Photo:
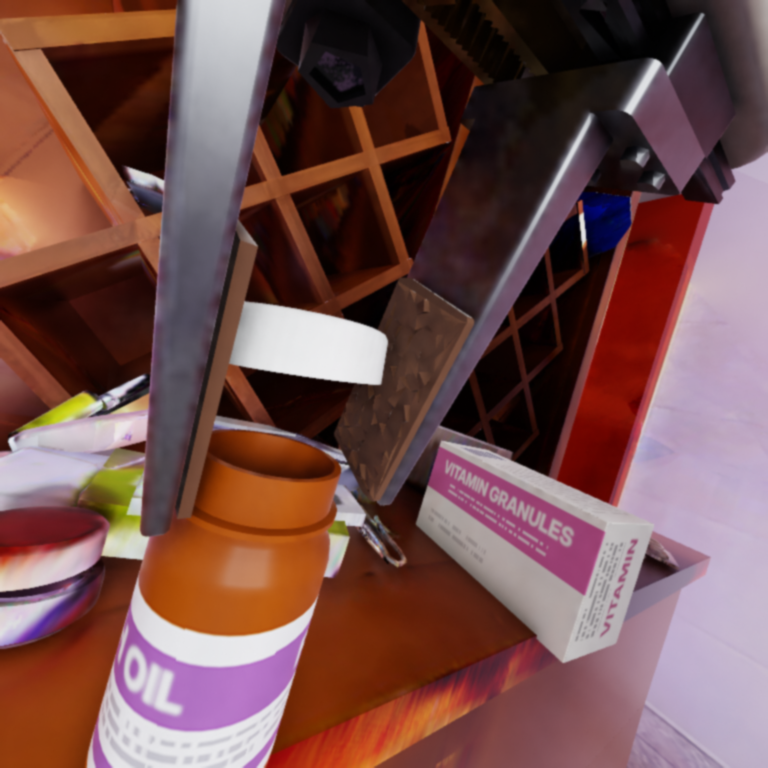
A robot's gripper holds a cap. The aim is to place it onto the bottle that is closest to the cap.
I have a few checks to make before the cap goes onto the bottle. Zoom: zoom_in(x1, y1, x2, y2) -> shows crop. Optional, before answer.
zoom_in(90, 240, 370, 520)
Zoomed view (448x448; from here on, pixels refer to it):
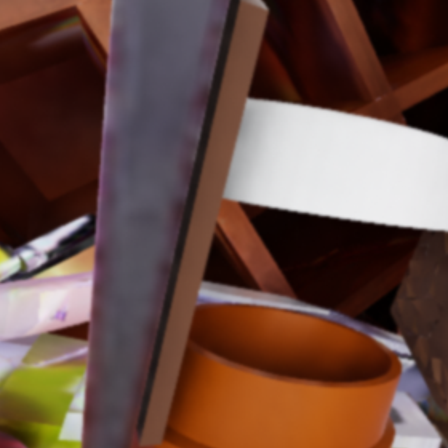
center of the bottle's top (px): (293, 339)
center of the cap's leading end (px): (333, 209)
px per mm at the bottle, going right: 7.5
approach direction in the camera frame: [-0.29, 0.96, 0.02]
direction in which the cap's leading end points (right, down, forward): [-0.16, 0.99, 0.04]
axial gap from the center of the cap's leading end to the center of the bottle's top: 18.7 mm
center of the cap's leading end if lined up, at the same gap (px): (331, 208)
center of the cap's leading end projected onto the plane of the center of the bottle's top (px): (294, 339)
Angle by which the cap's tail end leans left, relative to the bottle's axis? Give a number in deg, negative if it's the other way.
+7
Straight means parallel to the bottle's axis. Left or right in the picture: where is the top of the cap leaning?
Left
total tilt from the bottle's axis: 8°
